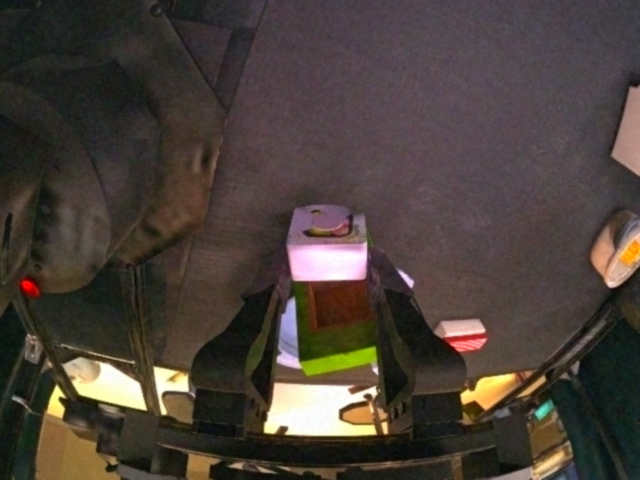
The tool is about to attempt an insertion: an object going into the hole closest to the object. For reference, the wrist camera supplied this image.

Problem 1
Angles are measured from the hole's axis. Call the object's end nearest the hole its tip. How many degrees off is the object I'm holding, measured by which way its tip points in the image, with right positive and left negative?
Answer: -9°
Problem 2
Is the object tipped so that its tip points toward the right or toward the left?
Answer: Its tip points toward the left.
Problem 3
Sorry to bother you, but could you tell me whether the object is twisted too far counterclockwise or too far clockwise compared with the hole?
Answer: Clockwise
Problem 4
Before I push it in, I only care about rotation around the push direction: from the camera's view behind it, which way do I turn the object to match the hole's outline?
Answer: Counterclockwise
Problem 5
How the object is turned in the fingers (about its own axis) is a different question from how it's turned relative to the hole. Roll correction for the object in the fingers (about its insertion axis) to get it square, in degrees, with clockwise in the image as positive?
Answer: -3°
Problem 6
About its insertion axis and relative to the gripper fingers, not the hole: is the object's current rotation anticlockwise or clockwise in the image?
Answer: clockwise
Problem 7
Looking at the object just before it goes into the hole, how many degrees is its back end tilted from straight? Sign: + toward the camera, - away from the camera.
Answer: -3°
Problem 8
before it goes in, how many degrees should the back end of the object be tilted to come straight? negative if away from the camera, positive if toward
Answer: +3°
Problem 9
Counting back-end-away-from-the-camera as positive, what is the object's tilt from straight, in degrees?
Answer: 3 degrees
